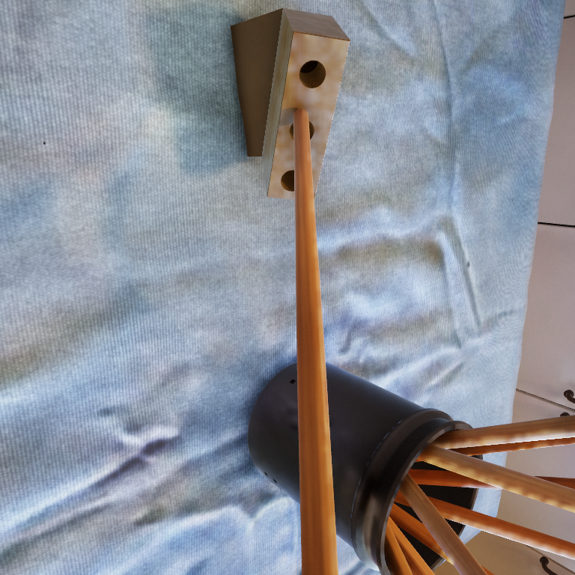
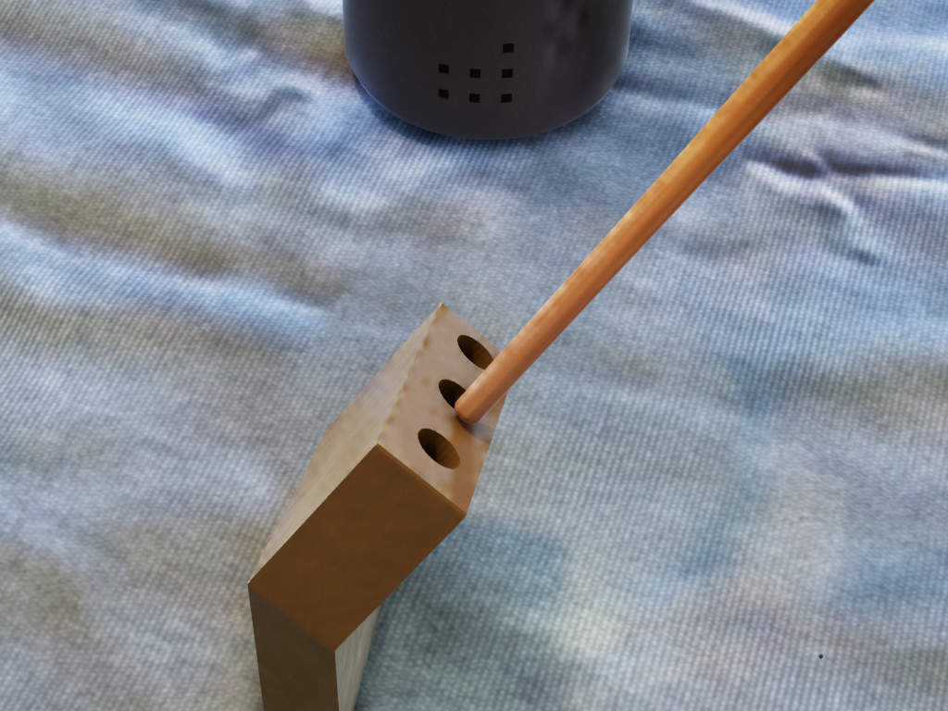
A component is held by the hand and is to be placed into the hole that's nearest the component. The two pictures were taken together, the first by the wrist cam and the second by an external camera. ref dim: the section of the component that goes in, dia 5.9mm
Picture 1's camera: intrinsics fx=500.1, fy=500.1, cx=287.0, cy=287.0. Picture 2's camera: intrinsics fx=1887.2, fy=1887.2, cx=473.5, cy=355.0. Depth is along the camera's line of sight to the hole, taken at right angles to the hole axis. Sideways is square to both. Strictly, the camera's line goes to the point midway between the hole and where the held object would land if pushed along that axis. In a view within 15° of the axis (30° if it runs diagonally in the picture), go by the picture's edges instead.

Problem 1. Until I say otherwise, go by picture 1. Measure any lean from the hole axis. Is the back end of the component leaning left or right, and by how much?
Left, 9°
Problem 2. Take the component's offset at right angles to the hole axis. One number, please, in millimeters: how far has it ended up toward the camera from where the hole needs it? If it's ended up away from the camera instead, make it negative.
+7 mm
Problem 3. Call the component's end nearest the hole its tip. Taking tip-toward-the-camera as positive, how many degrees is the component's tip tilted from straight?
13 degrees
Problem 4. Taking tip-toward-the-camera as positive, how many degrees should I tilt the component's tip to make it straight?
-13 degrees
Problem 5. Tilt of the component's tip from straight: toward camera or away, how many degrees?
Toward, 13°
